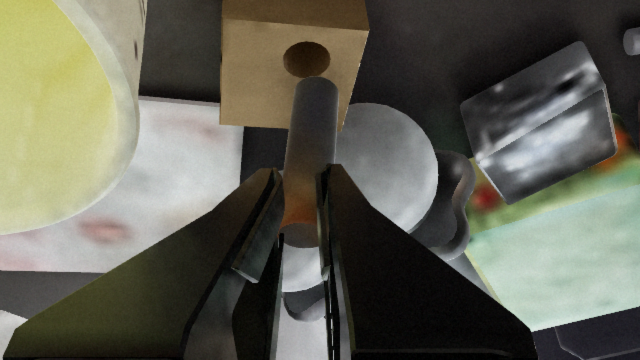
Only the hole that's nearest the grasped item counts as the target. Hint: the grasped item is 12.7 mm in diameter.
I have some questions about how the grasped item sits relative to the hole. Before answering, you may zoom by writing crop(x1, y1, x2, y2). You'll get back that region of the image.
crop(180, 0, 400, 220)
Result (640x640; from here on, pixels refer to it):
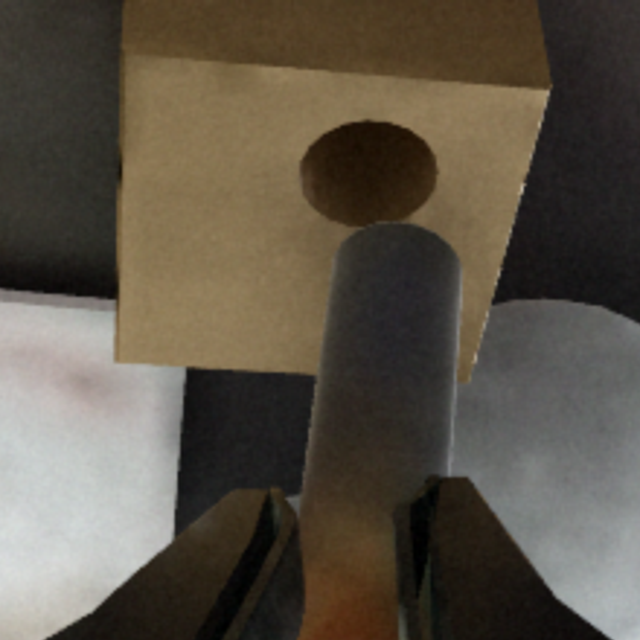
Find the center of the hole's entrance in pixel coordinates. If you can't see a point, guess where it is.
(368, 175)
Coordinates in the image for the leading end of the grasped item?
(397, 267)
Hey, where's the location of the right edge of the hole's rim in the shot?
(438, 170)
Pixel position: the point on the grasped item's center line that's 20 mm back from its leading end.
(382, 423)
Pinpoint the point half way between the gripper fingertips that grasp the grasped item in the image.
(365, 566)
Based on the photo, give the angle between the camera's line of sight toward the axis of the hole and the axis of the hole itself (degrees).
42
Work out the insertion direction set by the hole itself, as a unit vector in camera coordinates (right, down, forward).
[-0.06, -0.80, 0.59]
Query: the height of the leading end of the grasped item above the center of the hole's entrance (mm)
9.6
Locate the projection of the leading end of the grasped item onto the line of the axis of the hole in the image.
(373, 243)
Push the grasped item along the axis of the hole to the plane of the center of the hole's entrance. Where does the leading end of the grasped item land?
(391, 199)
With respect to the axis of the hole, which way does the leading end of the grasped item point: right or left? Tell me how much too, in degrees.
7° right
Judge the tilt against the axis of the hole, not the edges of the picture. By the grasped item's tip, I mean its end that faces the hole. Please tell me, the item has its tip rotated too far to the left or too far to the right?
Too far to the right.
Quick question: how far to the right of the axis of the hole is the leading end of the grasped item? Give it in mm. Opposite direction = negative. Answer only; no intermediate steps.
+2.1
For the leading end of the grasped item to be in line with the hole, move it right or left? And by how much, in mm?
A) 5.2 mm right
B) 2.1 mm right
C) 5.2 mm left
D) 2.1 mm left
D
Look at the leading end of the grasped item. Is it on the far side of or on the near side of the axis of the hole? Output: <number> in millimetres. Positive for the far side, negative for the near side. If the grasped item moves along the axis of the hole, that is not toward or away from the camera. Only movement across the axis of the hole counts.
+3.4
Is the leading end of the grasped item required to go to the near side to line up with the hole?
yes
